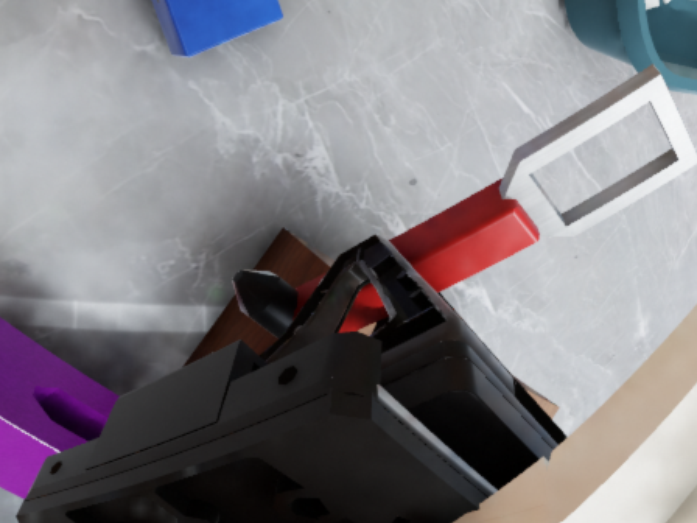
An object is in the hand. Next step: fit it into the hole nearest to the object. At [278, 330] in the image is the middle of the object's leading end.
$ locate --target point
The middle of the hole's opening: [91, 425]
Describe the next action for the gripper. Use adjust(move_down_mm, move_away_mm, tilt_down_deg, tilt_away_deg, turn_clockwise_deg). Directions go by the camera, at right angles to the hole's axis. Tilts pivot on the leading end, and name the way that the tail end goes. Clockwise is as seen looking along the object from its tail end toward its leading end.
adjust(-6.6, 0.4, -8, 7, 0)
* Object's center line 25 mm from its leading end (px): [346, 299]
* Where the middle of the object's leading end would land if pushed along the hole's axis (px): [101, 440]
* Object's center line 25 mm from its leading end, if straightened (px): [343, 286]
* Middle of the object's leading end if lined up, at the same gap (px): [266, 312]
